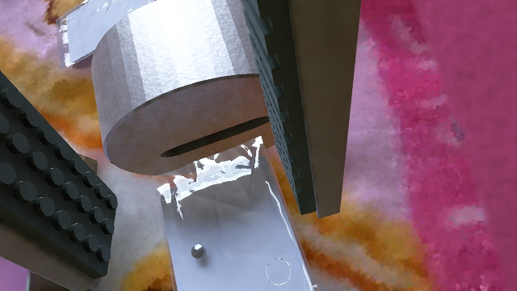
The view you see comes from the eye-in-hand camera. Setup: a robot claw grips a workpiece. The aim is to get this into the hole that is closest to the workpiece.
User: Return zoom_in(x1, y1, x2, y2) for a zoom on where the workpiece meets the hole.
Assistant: zoom_in(60, 51, 300, 291)
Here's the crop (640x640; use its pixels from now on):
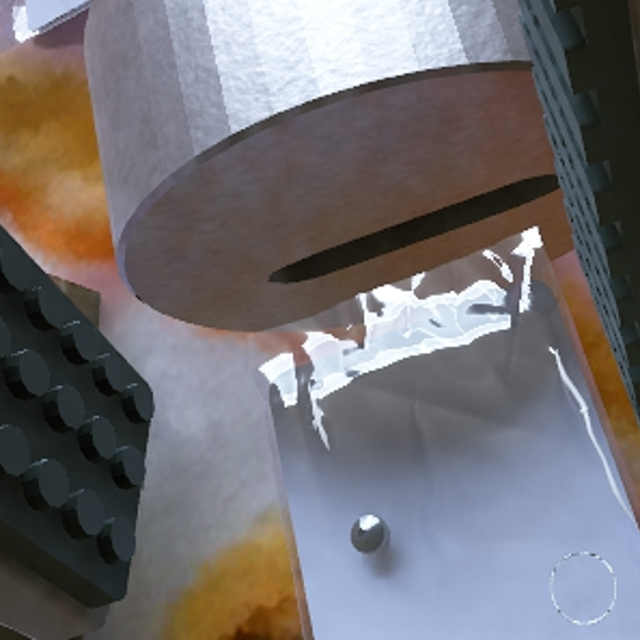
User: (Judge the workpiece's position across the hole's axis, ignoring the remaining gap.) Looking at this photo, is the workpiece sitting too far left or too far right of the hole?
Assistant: It's sitting too far left.
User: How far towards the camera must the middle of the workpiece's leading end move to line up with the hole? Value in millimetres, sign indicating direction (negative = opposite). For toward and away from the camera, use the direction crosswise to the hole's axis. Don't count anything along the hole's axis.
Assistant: 0
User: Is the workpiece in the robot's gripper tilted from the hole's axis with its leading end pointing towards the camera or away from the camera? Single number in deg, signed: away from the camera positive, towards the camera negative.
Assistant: 6
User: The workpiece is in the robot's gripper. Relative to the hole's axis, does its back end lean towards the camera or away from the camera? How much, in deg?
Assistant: 6° towards
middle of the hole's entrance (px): [417, 230]
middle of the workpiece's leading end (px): [391, 281]
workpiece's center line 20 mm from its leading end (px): [432, 436]
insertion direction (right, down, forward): [-0.30, -0.90, 0.32]
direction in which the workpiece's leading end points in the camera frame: [-0.30, -0.86, 0.42]
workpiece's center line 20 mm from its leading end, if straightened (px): [434, 440]
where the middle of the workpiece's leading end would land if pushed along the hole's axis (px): [380, 241]
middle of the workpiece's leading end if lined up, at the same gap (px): [428, 270]
